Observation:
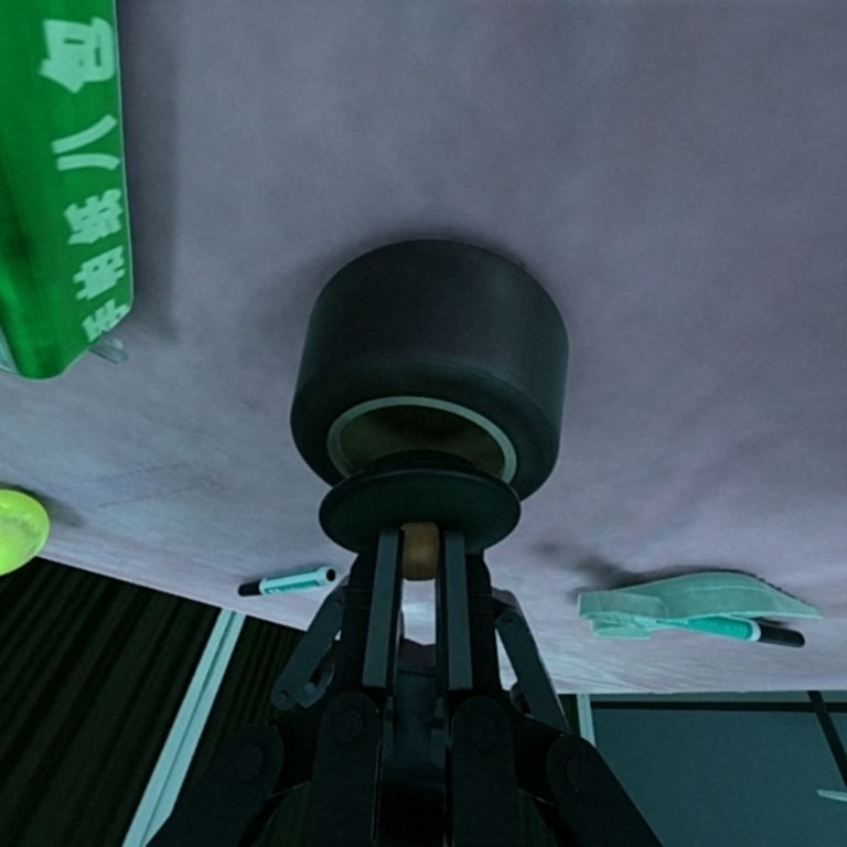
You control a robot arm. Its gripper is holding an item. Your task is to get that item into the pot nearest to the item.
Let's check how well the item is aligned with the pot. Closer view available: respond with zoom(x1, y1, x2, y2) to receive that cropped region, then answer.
zoom(300, 350, 580, 630)
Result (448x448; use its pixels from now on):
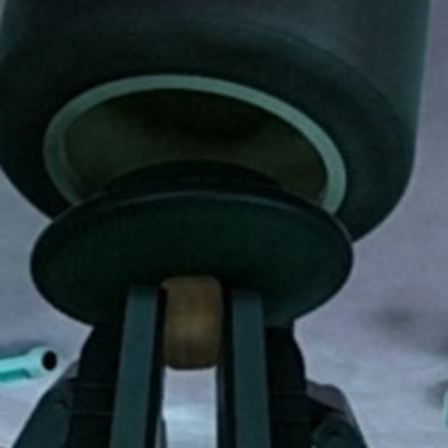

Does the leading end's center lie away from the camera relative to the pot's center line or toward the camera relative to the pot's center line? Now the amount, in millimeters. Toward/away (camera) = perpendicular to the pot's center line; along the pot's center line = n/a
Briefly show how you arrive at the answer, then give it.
Leading end at (191, 219), pot at (191, 180)
Gap along the axis ≈ 5.5 mm
Pushed straight in, it lands at (194, 197)
Its miss has a component of 16.3 px away from the camera
Scale that way ≈ 2.7 px/mm
Offset = 16.3 / 2.7 = 6.0 mm
=> 6.0 mm away

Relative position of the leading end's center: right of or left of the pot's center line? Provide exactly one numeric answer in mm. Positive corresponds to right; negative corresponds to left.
+1.1
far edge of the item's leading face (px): (183, 268)
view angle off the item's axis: 59 deg
